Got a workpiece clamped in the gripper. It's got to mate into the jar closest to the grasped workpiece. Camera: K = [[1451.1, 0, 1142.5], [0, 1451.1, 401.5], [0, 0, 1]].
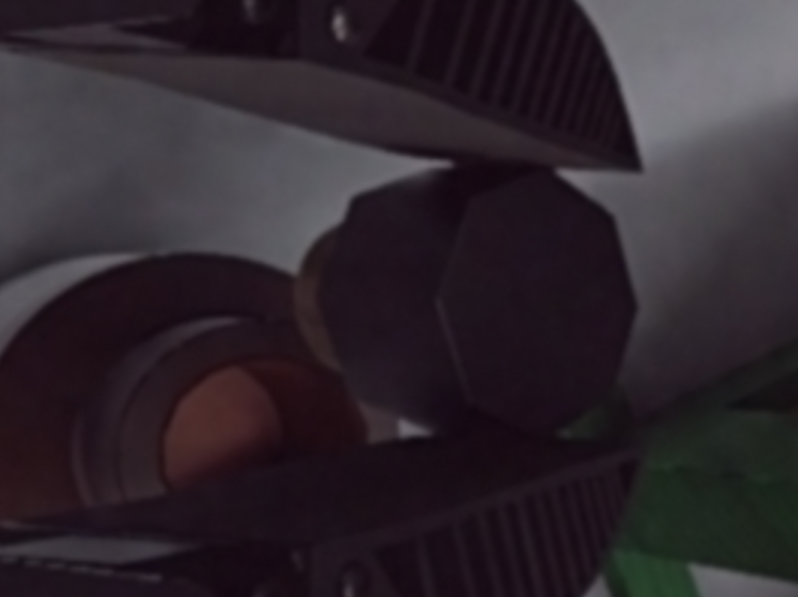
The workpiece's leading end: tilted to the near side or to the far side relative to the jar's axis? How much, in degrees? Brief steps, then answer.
Leading end at (361, 298)
20 mm back along its center line: (487, 302)
If it were straight, that would be at (441, 298)
The difference has a component of 49.9 px to the far side
At about 8.38 px/mm, that's 49.9 / 8.38 = 6.0 mm
Its back end leans asin(6.0 / 20) = 17° that way, so its leading end points to the near side
Answer: 17° to the near side

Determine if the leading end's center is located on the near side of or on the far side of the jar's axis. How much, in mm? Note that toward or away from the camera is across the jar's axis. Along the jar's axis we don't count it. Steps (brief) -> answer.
Leading end at (361, 298), jar at (268, 450)
Gap along the axis ≈ 17.1 mm
Pushed straight in, it lands at (301, 298)
Its miss has a component of 18.6 px to the far side
Scale that way ≈ 8.26 px/mm
Offset = 18.6 / 8.26 = 2.3 mm
Answer: 2.3 mm to the far side

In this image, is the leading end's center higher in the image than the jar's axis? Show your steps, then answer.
Leading end at (361, 298), jar at (268, 450)
Gap along the axis ≈ 17.1 mm
Pushed straight in, it lands at (301, 298)
Its miss has a component of 154.6 px toward the top of the picture
Scale that way ≈ 7.67 px/mm
Offset = 154.6 / 7.67 = 20.2 mm
Answer: yes

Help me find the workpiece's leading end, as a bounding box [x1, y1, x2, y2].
[289, 216, 427, 379]

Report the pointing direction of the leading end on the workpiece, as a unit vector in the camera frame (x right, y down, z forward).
[-0.94, -0.05, 0.35]
